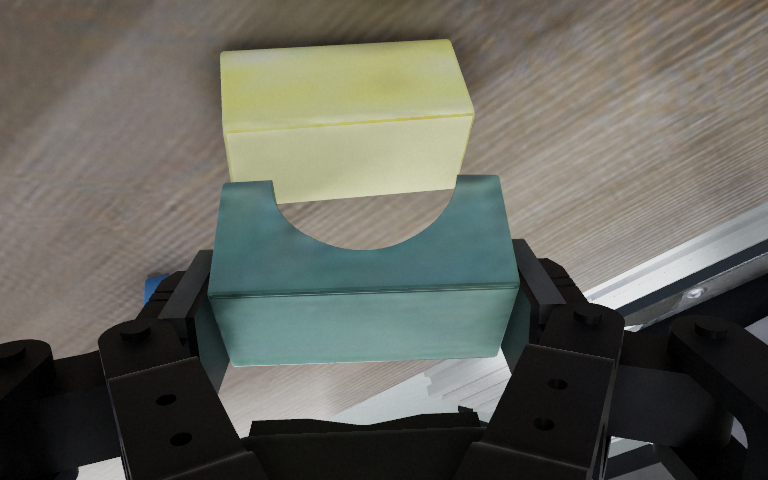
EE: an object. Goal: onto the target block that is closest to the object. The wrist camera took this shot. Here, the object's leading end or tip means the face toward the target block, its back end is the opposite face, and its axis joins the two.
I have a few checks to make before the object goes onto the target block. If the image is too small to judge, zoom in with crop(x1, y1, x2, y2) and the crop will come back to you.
crop(110, 0, 570, 460)
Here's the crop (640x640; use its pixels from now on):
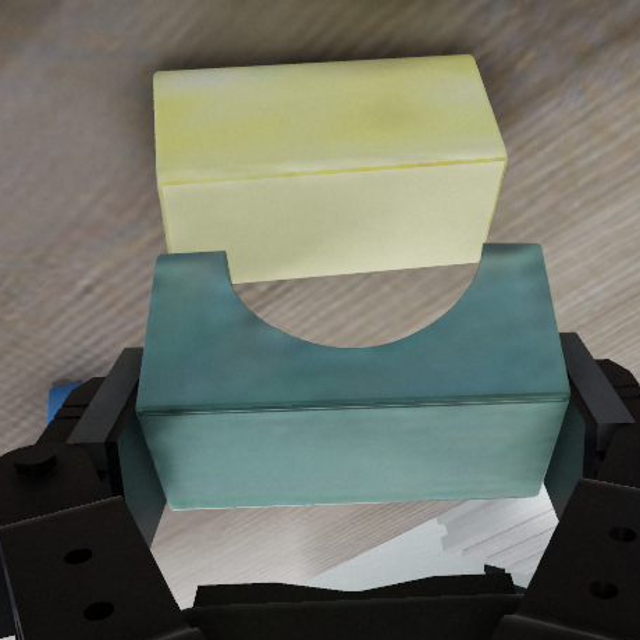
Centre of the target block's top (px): (334, 228)
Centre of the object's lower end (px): (349, 306)
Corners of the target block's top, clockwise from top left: (151, 184), (510, 158), (485, 266), (173, 293)
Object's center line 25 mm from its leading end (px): (353, 432)
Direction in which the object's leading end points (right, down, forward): [-0.04, -0.79, 0.61]
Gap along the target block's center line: 17.5 mm
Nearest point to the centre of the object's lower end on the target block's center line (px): (348, 306)
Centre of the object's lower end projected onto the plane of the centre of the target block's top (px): (336, 229)

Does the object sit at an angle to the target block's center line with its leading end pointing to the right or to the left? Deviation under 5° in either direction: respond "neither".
Right

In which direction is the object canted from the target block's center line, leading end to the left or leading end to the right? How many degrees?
Right, 7°

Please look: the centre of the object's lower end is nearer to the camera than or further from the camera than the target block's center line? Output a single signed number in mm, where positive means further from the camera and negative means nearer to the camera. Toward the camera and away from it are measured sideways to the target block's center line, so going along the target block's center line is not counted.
0.2

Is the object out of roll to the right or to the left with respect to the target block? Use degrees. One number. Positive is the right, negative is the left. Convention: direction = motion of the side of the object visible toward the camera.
-3

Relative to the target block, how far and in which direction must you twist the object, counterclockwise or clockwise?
Twist it 3° clockwise.

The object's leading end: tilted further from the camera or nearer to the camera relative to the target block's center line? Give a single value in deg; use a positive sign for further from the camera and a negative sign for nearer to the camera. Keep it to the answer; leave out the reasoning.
4

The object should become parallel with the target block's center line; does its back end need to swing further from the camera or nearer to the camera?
Further
